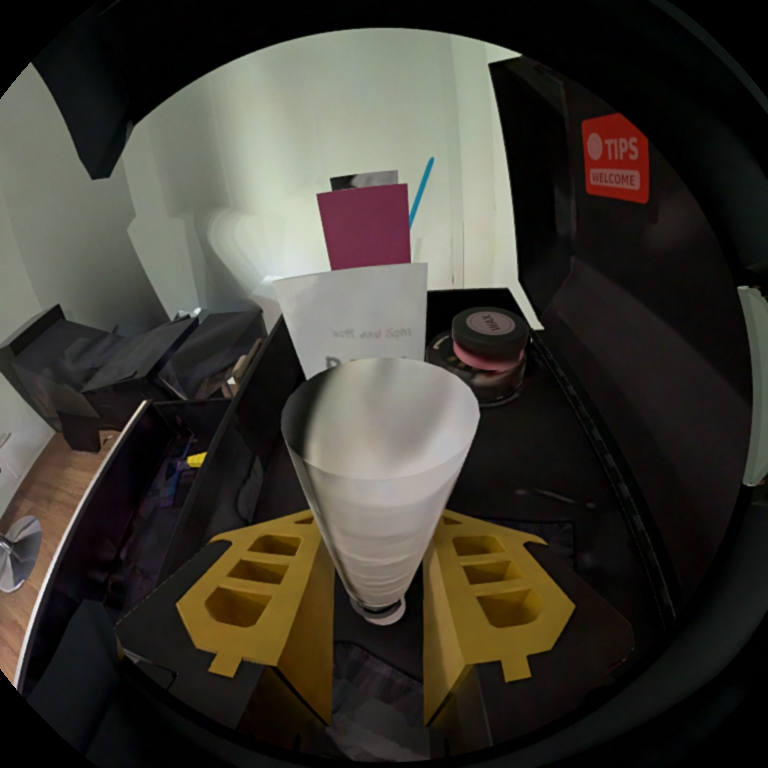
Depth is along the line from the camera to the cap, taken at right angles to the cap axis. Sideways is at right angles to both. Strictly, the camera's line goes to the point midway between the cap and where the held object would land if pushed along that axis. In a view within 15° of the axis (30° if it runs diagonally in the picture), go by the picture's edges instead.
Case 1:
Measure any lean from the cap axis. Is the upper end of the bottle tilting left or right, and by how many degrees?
Right, 7 degrees

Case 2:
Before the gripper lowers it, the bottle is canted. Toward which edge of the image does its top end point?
Right

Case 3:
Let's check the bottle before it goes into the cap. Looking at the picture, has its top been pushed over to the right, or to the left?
Right

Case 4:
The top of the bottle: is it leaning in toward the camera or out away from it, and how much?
In toward the camera, 3 degrees
